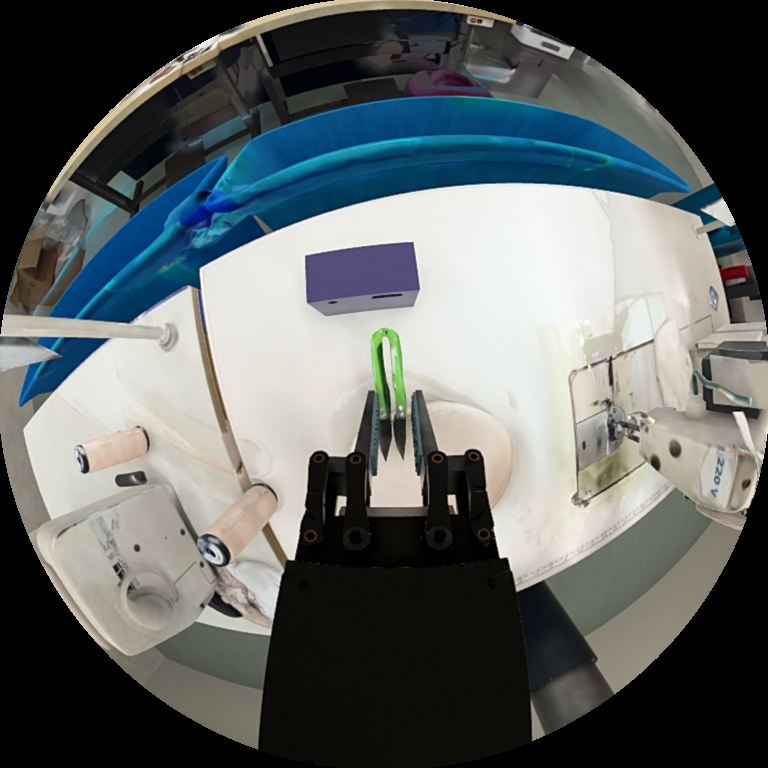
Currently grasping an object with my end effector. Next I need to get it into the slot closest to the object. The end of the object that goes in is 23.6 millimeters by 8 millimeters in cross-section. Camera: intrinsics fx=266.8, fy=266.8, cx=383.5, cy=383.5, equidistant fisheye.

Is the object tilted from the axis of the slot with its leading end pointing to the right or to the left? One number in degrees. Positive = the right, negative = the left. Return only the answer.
0

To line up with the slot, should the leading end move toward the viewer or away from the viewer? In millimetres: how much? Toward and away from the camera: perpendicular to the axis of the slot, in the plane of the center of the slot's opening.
Unclear from this view: probably between 1 mm toward and 12 mm away. A closer look or another angle would help.
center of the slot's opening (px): (387,296)
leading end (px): (383,328)
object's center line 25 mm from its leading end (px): (387,360)
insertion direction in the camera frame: [-0.10, -0.99, -0.07]
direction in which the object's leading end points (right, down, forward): [-0.10, -0.99, -0.07]
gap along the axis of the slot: 26 mm
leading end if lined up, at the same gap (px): (390,328)
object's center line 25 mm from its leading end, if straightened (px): (386,360)
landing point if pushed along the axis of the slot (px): (380,295)
